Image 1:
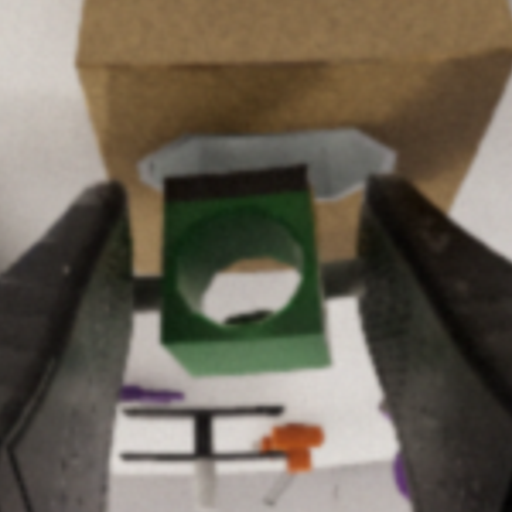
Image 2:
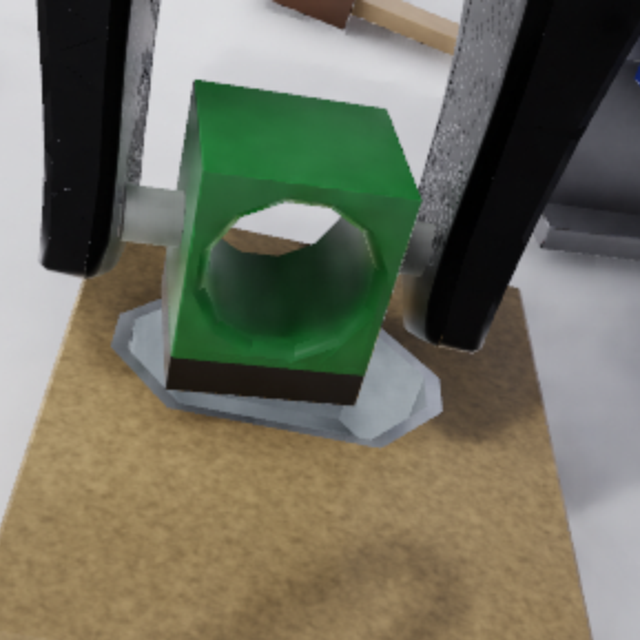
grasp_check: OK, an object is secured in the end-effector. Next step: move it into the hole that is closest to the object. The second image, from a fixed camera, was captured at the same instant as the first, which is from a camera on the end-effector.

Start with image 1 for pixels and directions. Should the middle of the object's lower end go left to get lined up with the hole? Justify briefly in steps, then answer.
Leading end at (244, 198), hole at (268, 171)
Gap along the axis ≈ 3.6 mm
Pushed straight in, it lands at (243, 178)
Its miss has a component of 24.6 px left
Scale that way ≈ 6.21 px/mm
Offset = 24.6 / 6.21 = 4.0 mm
So: No
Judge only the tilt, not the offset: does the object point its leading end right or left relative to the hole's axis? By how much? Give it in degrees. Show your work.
Leading end at (244, 198)
20 mm back along its center line: (249, 313)
If it were straight, that would be at (250, 313)
The difference has a component of 0.7 px left
At about 6.83 px/mm, that's 0.7 / 6.83 = 0.1 mm
Its back end leans asin(0.1 / 20) = 0° that way
So: 0°
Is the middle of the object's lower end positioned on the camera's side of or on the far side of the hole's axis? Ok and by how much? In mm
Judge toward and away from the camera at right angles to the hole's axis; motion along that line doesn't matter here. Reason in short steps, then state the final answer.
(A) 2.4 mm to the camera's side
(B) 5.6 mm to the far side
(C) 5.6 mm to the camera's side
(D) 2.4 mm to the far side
Image 1: leading end at (244, 198), hole at (268, 171)
Image 2: leading end at (254, 346), hole at (280, 362)
Let g be the gap along the axis, d the offset away from image 1's camera, and s the offset to the right in image 1
s ≈ -4.0 mm
In image 1 it looks 4.3 mm out along the axis: 0.88 g + 0.47 d + 0.01 s = 4.3
In image 2 it looks 1.1 mm out along the axis: 0.8 g - 0.6 d + 0.09 s = 1.1
Solving: g = 3.6 mm, d = 2.4 mm
So: D
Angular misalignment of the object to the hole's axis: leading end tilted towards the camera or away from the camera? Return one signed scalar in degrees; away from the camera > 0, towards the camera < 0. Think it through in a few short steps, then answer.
Leading end at (244, 198)
20 mm back along its center line: (249, 313)
If it were straight, that would be at (250, 313)
The difference has a component of 0.4 px towards the camera
At about 1.99 px/mm, that's 0.4 / 1.99 = 0.2 mm
Its back end leans asin(0.2 / 20) = 1° that way, so its leading end points away from the camera
So: 1
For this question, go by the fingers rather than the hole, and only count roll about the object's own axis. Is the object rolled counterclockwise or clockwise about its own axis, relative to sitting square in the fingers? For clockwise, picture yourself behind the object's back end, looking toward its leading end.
Counterclockwise
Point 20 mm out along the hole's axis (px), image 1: (275, 285)
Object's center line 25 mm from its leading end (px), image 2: (298, 157)
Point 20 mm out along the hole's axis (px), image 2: (317, 224)
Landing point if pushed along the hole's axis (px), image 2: (248, 369)
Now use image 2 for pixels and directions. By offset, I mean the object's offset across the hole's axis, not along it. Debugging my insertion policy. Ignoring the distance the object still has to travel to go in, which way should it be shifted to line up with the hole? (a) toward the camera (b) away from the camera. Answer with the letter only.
b
